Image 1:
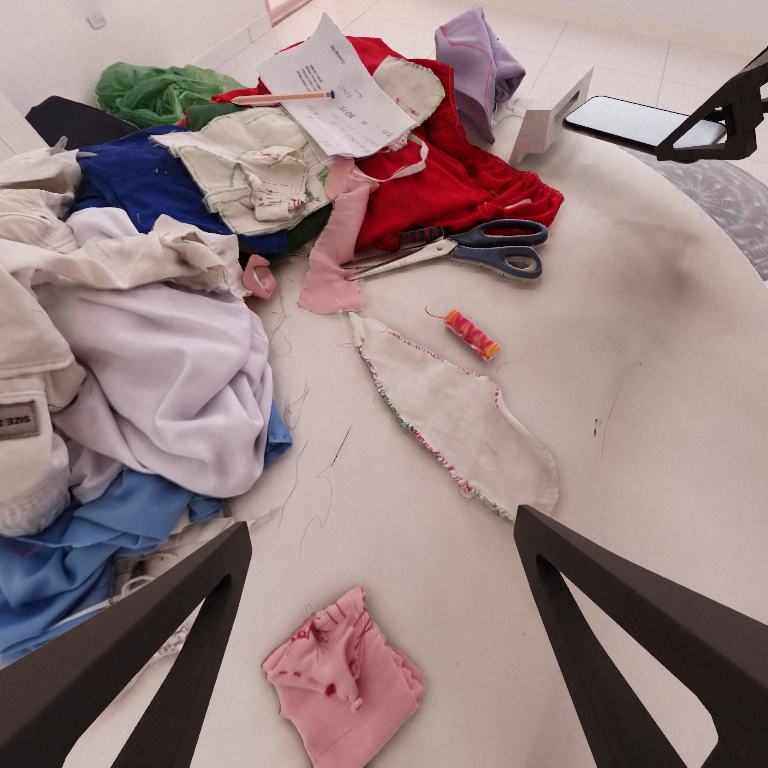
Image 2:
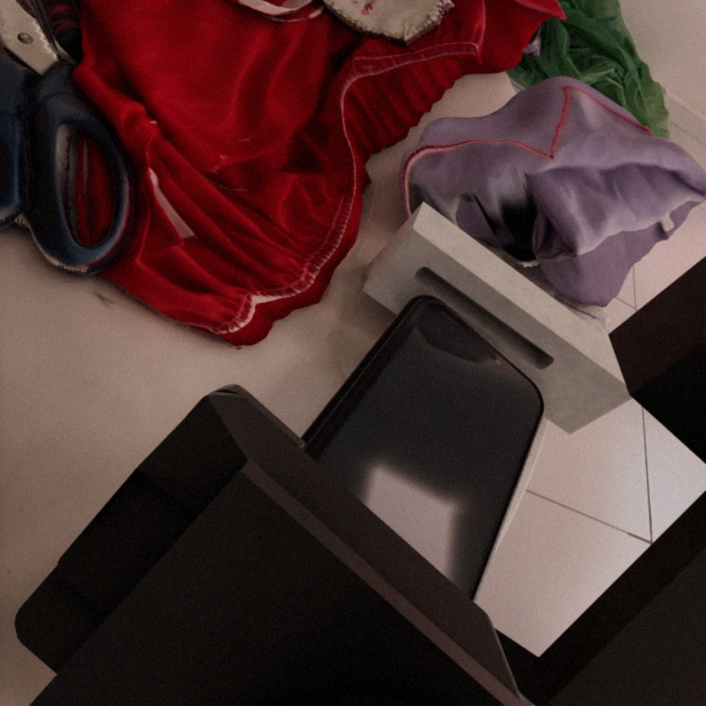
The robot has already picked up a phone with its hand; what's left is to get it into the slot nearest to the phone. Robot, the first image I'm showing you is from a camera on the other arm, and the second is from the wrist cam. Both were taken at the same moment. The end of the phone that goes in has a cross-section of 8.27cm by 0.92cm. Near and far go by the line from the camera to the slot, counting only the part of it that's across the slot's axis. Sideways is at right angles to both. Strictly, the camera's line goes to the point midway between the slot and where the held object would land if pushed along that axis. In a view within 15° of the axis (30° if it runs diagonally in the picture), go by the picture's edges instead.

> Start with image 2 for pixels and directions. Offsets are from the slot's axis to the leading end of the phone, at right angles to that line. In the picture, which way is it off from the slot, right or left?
right
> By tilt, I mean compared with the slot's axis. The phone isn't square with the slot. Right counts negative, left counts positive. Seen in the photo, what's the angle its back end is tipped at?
13.1°
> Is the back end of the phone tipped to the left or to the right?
left
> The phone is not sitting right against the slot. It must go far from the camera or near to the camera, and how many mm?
Near to the camera, by 5.4 mm.
